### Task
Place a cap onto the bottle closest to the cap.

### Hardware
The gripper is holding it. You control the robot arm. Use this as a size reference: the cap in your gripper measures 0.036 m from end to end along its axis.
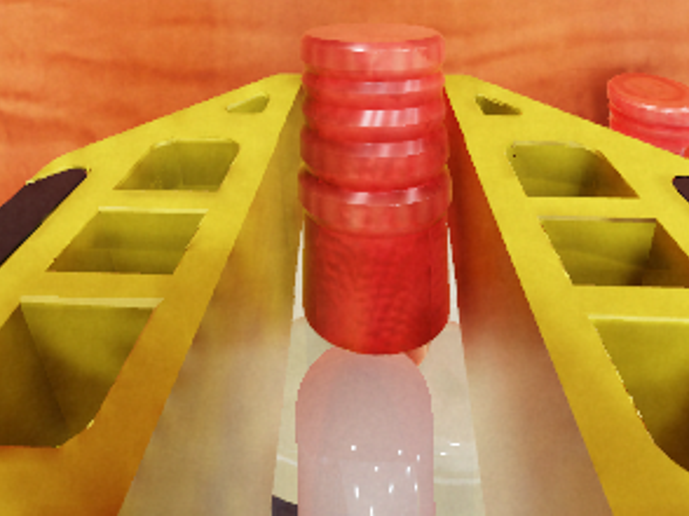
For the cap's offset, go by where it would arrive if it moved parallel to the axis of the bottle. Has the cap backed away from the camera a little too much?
Yes

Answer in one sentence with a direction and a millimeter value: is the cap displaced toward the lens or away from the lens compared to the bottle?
It is displaced 2.6 mm away from the lens.

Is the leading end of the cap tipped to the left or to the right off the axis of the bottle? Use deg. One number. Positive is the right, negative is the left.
-1

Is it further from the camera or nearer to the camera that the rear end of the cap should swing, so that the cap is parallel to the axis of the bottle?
nearer

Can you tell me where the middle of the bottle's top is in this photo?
(363, 402)

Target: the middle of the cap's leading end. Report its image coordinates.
(375, 304)

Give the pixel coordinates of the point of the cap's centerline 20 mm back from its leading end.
(373, 148)

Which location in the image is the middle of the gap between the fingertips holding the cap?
(372, 101)

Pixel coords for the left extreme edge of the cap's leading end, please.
(302, 303)

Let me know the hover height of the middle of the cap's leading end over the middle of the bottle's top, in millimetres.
10.9

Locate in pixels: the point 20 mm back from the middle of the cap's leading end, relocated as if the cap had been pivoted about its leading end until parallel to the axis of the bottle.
(372, 161)

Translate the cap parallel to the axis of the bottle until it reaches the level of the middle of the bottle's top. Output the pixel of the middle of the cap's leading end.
(377, 382)

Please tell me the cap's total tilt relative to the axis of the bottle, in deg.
12
